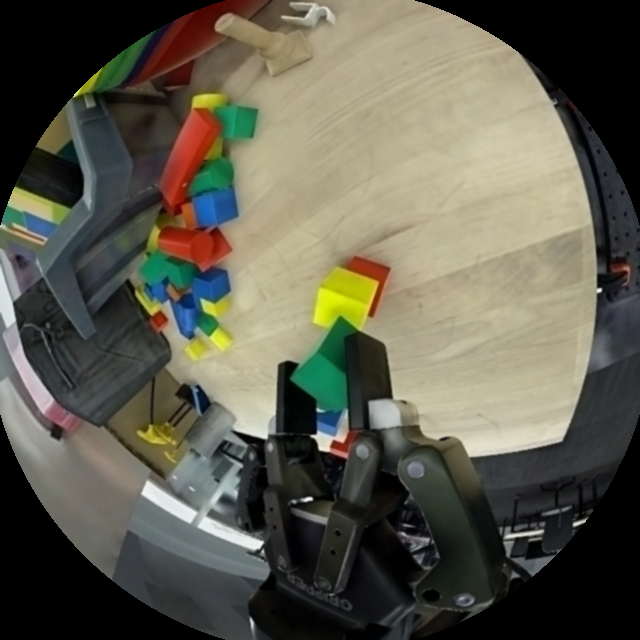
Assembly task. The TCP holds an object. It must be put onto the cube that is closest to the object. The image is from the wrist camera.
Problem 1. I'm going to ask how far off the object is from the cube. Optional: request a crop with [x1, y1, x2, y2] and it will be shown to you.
[270, 250, 430, 410]
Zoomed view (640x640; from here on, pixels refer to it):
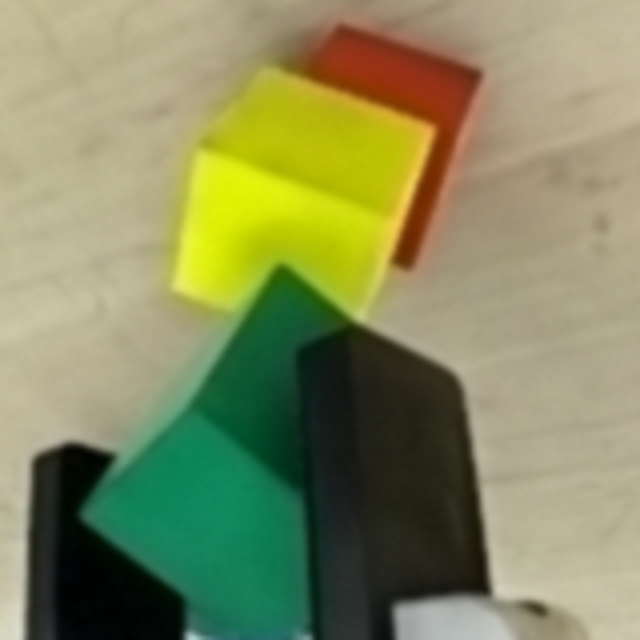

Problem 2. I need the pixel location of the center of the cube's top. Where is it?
(272, 259)

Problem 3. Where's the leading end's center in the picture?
(307, 389)

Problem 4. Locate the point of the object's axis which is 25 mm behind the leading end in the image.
(241, 521)

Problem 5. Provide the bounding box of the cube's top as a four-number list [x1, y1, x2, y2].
[170, 144, 394, 363]

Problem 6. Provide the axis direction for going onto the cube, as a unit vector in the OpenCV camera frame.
[0.41, -0.58, 0.71]

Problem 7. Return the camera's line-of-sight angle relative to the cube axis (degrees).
41°

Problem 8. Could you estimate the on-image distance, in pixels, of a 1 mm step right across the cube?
6.8

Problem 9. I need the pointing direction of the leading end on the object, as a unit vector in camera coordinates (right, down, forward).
[0.39, -0.53, 0.75]

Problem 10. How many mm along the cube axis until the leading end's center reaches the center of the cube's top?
18 mm

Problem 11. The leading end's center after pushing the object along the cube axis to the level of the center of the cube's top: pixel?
(346, 310)

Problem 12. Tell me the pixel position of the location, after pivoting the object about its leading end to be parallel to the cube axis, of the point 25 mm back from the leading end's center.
(237, 528)

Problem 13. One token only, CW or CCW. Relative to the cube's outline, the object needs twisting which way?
CCW

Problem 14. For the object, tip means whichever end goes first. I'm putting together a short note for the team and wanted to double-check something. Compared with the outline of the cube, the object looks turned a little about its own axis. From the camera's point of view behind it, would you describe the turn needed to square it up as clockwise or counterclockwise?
Counterclockwise

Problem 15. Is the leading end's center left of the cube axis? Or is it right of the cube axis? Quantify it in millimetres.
Right, 13 mm

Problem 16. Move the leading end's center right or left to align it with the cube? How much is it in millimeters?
Left, 13 mm

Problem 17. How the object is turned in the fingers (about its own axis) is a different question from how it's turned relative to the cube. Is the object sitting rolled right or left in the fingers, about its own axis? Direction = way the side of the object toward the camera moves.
Left

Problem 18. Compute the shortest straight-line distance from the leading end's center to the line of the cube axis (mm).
13 mm
